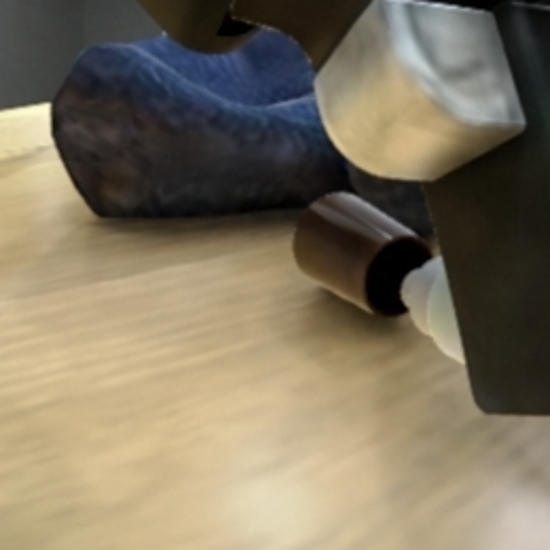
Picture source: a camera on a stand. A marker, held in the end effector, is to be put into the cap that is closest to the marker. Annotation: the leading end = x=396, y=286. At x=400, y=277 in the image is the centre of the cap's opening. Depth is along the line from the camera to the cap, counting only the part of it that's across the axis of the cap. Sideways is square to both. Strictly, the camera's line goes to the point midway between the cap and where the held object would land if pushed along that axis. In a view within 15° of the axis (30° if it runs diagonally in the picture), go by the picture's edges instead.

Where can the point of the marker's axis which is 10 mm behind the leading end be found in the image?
x=429, y=296

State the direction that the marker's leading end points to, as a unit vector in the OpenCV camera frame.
[-0.49, -0.03, 0.87]

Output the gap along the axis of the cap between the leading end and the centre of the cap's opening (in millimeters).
2 mm

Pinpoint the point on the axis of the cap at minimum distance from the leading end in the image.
x=406, y=281

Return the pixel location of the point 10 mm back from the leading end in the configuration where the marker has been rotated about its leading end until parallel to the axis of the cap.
x=433, y=308

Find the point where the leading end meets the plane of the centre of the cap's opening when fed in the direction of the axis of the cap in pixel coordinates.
x=390, y=282

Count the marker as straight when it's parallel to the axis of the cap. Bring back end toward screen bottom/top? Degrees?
Toward screen bottom, 8°

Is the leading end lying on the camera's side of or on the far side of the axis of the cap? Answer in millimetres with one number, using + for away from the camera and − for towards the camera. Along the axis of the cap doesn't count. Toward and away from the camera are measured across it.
-1

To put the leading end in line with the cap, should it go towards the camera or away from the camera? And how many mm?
Away, 1 mm

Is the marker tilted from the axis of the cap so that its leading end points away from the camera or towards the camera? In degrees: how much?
Away, 11°

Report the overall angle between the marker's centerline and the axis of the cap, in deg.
13°
